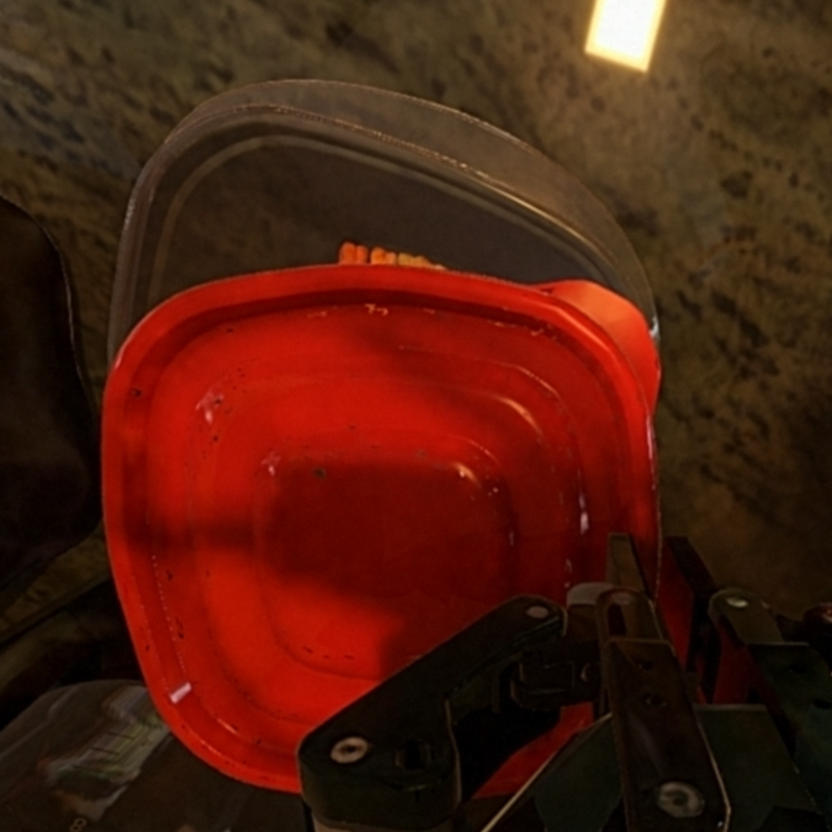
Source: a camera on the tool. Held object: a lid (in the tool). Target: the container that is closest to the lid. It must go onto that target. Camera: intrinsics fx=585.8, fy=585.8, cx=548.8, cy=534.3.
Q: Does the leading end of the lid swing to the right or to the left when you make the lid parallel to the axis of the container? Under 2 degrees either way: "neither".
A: neither
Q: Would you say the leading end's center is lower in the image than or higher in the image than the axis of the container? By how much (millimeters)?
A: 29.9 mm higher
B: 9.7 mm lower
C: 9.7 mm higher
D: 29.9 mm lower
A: D
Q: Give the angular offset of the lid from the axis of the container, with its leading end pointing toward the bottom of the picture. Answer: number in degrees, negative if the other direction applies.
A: 10.3
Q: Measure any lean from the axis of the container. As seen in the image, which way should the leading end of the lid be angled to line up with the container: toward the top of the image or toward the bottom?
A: top
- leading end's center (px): (402, 547)
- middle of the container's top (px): (373, 435)
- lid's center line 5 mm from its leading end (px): (397, 551)
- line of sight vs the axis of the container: 21.3 degrees
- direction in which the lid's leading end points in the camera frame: [0.00, -0.24, 0.97]
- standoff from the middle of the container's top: 15.5 mm
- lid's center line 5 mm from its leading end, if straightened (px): (398, 554)
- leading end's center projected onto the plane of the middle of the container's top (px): (412, 526)
